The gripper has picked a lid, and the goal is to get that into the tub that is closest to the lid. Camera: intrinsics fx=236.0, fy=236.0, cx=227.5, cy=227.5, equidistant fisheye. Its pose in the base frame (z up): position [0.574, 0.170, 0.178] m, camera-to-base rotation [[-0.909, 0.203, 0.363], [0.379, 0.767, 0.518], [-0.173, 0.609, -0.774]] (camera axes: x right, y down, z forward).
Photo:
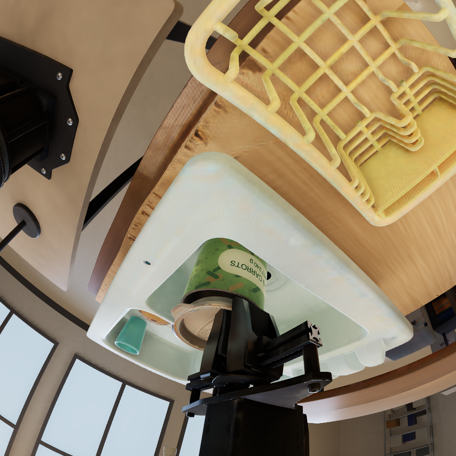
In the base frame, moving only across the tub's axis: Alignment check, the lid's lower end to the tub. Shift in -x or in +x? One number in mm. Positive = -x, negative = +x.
+0.5
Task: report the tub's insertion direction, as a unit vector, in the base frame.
[0.00, 0.00, -1.00]
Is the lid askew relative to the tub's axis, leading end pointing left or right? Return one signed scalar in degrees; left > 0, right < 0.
+4.8
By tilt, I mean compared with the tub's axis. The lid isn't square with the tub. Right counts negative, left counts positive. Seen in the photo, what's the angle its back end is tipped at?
-4.8°
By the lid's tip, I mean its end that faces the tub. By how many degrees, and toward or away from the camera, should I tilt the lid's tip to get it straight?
7.4 degrees, toward the camera.
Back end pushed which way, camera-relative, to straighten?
Away from the camera.
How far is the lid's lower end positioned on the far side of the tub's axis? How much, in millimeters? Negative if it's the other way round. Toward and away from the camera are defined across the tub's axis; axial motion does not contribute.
+0.2
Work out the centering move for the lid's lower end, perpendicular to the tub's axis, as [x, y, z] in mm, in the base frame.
[-0.5, 0.1, 0.0]
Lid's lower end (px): [218, 322]
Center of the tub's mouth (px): [221, 314]
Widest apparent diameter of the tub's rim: 79 px
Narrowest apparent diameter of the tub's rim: 39 px
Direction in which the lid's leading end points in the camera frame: [0.07, -0.52, 0.85]
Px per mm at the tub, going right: 1.3
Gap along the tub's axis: 7.1 mm
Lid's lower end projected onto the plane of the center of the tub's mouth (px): [220, 313]
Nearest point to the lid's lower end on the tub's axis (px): [219, 322]
